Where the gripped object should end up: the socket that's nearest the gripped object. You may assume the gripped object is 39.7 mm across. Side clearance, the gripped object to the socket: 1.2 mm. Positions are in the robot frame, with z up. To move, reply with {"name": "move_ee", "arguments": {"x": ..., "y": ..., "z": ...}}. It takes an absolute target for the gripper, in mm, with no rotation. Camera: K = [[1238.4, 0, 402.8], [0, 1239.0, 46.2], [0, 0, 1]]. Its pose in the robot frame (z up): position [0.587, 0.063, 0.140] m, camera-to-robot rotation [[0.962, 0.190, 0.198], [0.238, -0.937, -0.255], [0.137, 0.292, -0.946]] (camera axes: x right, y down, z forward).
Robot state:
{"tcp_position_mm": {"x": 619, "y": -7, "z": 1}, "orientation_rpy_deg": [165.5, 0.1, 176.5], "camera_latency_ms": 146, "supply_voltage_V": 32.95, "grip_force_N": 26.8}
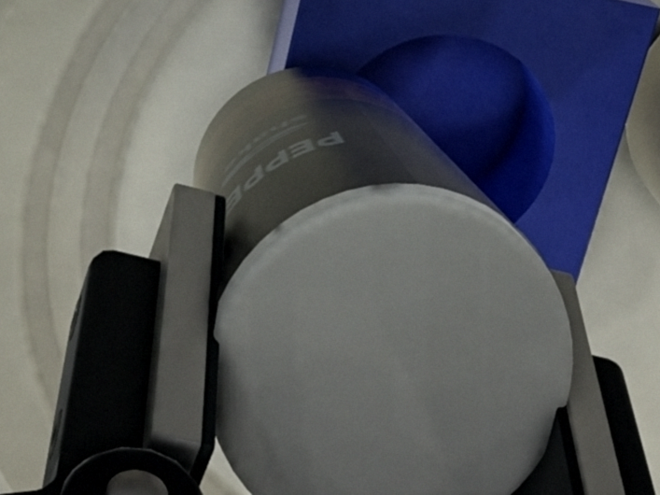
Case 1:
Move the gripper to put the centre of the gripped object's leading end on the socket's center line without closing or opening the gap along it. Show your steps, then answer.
Now at {"x": 619, "y": -7, "z": 1}
Move by {"x": 23, "y": 8, "z": 0}
x: 619 + 23 = 642
y: -7 + 8 = 1
z: 1 + 0 = 1
=> {"name": "move_ee", "arguments": {"x": 642, "y": 1, "z": 1}}
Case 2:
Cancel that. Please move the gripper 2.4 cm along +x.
{"name": "move_ee", "arguments": {"x": 643, "y": -7, "z": 1}}
